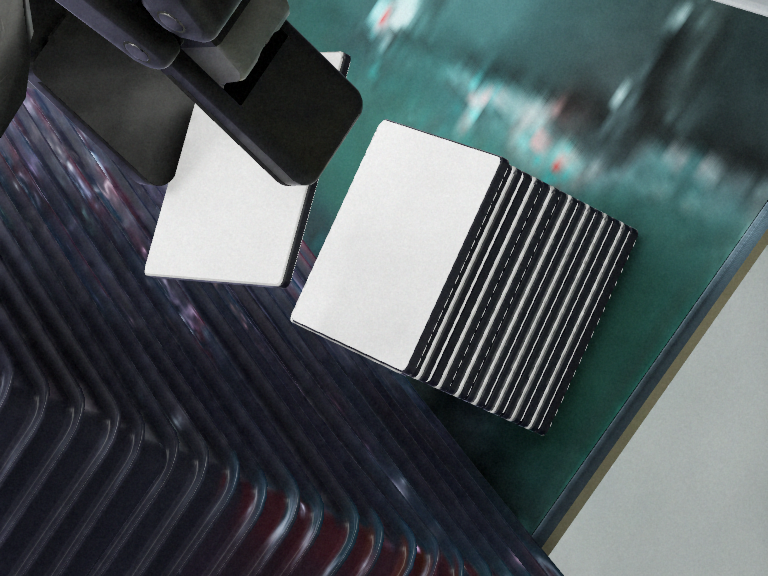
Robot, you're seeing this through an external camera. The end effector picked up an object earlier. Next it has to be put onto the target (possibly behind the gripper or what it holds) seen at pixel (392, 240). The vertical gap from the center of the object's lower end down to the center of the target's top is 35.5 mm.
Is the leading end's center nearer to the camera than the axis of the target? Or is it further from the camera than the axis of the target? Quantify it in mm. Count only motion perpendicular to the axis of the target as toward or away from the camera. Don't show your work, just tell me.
0.2 mm nearer

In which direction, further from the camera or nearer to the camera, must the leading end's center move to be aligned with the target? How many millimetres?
0.2 mm further

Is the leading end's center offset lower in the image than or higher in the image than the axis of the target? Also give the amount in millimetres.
0.4 mm higher

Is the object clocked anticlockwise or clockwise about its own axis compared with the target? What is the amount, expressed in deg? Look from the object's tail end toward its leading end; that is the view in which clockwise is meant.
11° anticlockwise

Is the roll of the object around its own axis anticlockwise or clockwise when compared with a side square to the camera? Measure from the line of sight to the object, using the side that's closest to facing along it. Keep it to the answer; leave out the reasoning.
anticlockwise

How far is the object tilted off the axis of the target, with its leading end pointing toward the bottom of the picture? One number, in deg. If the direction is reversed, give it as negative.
-4

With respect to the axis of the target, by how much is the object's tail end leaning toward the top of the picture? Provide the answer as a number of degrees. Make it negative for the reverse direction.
-4

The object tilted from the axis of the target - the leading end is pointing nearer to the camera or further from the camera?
further

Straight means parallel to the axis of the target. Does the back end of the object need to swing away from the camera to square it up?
Yes

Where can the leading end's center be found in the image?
[249, 169]

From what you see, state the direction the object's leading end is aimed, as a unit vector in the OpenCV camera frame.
[0.77, 0.28, 0.58]

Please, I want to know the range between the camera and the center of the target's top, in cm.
59.0 cm

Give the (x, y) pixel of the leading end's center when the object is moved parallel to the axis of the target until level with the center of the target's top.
[393, 239]
